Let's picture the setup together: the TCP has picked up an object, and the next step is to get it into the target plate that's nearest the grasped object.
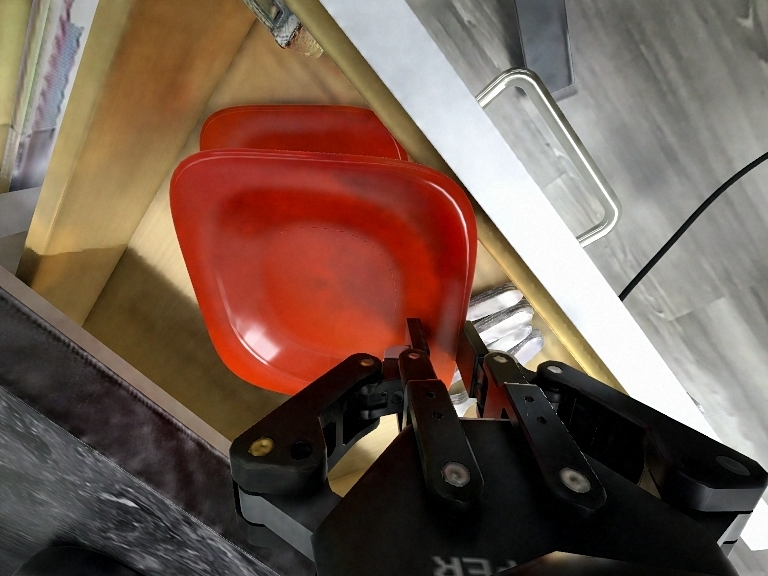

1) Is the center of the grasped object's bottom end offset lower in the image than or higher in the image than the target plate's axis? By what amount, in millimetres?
13.6 mm lower
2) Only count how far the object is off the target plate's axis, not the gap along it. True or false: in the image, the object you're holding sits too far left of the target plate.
False
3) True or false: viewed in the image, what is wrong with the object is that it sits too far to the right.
True
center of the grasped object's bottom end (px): (327, 293)
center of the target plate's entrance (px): (303, 225)
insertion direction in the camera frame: [0.22, -0.48, 0.85]
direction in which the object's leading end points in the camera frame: [0.20, -0.50, 0.84]
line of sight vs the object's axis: 38°
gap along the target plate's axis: 71.0 mm
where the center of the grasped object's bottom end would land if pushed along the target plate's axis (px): (362, 247)
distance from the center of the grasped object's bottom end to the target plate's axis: 47.7 mm
